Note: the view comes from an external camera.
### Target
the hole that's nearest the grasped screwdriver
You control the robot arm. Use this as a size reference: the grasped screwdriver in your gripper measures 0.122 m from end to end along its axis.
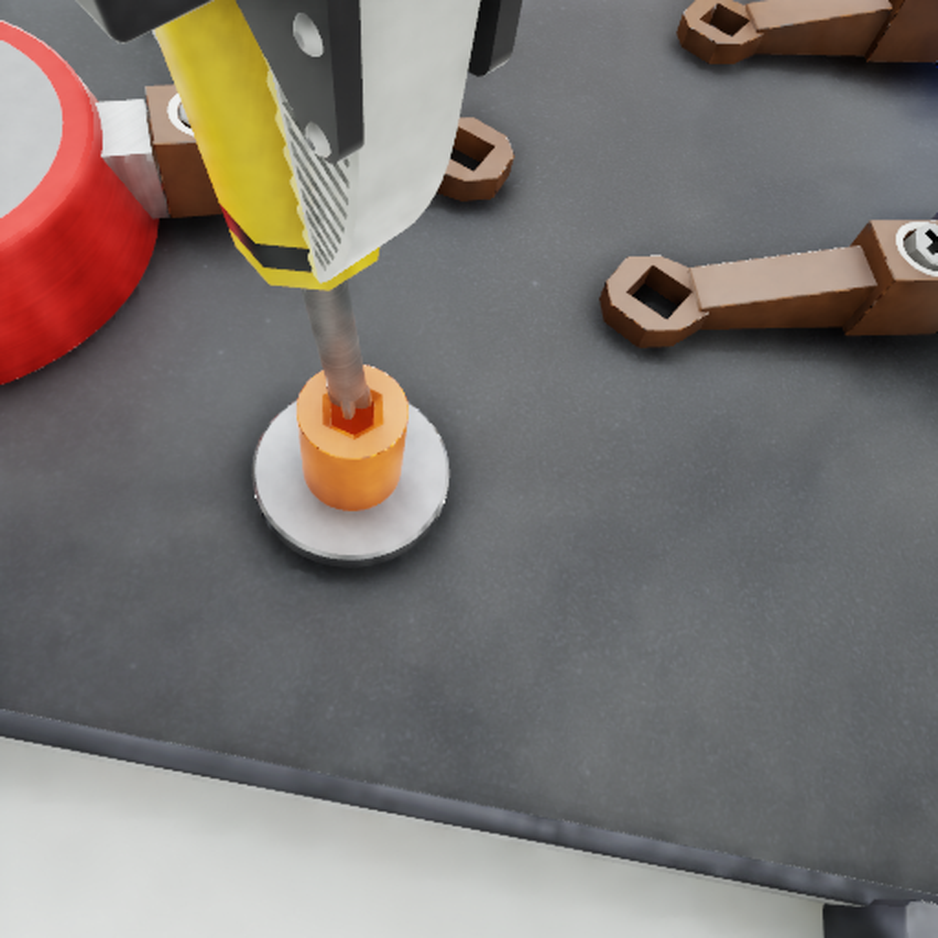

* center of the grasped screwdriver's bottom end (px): (351, 404)
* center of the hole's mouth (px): (353, 409)
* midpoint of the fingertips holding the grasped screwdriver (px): (304, 189)
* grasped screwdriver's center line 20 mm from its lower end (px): (342, 364)
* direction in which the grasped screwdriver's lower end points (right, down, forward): [-0.04, 0.38, 0.92]
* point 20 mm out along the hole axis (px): (353, 364)
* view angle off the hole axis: 31°
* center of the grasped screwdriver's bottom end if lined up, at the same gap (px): (353, 405)
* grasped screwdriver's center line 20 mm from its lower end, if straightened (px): (352, 358)
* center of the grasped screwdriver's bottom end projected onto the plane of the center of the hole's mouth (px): (351, 408)
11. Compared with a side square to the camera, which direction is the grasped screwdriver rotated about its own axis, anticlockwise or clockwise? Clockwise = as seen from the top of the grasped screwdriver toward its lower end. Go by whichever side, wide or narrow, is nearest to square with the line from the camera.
anticlockwise
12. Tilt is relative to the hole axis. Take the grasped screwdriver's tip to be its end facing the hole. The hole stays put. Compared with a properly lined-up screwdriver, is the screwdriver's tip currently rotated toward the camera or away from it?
The tip is rotated 4° away from the camera.
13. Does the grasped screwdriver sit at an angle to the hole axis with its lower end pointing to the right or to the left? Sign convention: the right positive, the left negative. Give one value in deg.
6
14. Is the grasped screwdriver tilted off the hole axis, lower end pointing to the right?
yes
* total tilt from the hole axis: 7°
